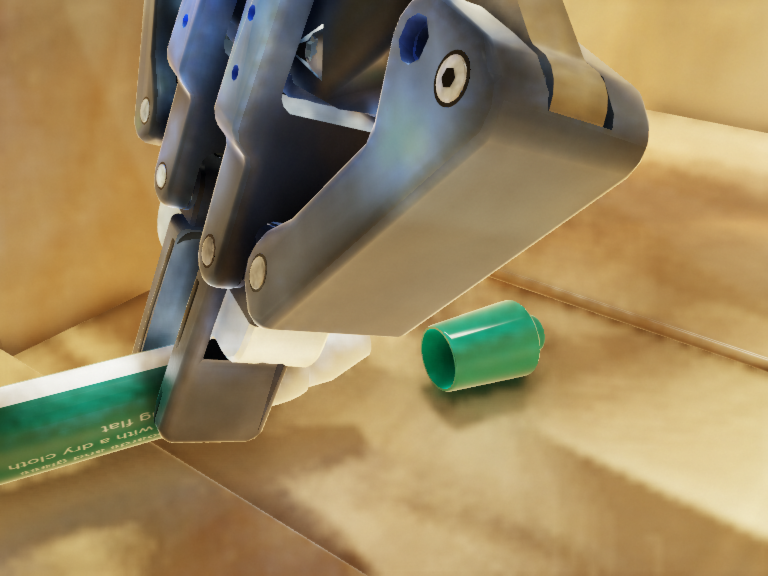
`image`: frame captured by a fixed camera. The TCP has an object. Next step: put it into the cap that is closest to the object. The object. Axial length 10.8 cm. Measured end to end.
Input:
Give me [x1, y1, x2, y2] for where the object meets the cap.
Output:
[280, 180, 530, 430]
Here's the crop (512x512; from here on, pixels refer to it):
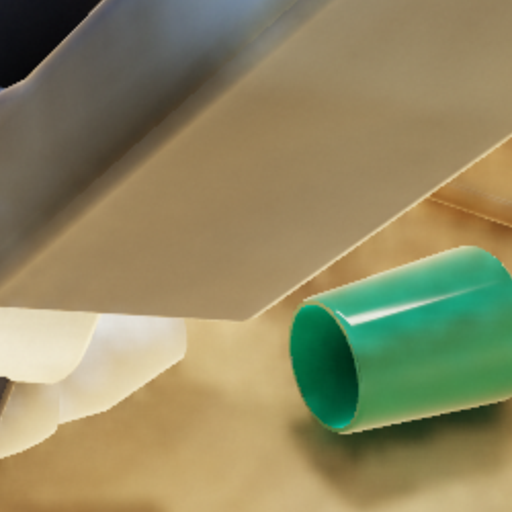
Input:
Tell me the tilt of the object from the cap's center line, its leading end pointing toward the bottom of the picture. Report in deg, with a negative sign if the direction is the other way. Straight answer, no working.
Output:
-1
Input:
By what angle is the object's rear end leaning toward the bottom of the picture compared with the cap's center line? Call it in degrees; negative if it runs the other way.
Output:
+1
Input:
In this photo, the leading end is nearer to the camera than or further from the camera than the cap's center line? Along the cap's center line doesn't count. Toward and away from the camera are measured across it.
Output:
nearer
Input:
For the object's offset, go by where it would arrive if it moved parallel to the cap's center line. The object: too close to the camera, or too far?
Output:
Too close
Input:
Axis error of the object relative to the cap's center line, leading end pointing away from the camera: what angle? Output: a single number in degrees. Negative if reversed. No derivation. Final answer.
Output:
-2
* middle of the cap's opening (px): x=323, y=366
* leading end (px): x=170, y=323
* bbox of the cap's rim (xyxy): [290, 304, 358, 428]
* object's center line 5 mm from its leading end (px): x=129, y=334
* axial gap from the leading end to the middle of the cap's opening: 18.1 mm
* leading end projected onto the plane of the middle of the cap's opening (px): x=310, y=288
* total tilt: 3 degrees
